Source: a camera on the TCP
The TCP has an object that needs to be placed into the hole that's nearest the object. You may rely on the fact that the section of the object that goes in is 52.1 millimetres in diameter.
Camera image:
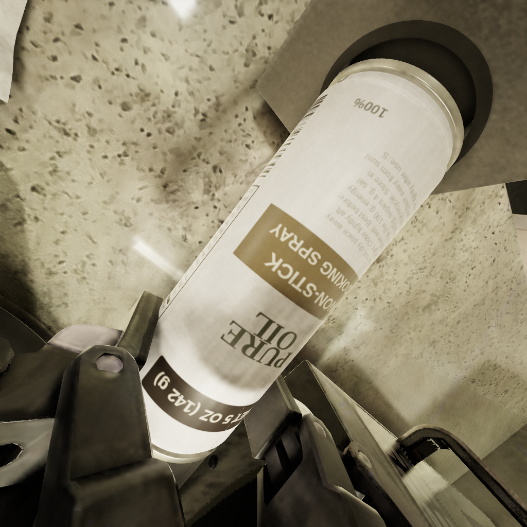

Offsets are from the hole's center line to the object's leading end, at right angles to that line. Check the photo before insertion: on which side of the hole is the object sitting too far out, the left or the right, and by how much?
The right, 1 mm
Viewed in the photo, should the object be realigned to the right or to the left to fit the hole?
Left
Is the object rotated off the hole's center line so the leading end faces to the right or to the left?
Right
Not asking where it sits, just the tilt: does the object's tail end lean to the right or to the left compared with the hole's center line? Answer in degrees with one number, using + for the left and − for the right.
5
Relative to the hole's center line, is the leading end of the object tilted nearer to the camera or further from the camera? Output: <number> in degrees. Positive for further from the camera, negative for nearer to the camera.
-15
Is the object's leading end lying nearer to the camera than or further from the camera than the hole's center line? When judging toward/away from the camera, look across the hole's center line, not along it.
Nearer
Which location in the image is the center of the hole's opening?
[384, 127]
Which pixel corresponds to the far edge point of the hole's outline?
[355, 171]
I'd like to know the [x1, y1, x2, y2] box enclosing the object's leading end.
[325, 57, 465, 181]
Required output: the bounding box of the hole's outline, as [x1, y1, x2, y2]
[324, 38, 475, 180]
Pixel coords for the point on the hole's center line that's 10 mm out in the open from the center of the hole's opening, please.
[373, 144]
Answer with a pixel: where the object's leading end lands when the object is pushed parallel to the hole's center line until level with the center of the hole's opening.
[391, 118]
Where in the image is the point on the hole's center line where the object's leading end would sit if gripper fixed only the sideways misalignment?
[375, 141]
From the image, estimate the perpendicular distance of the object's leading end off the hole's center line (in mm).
4
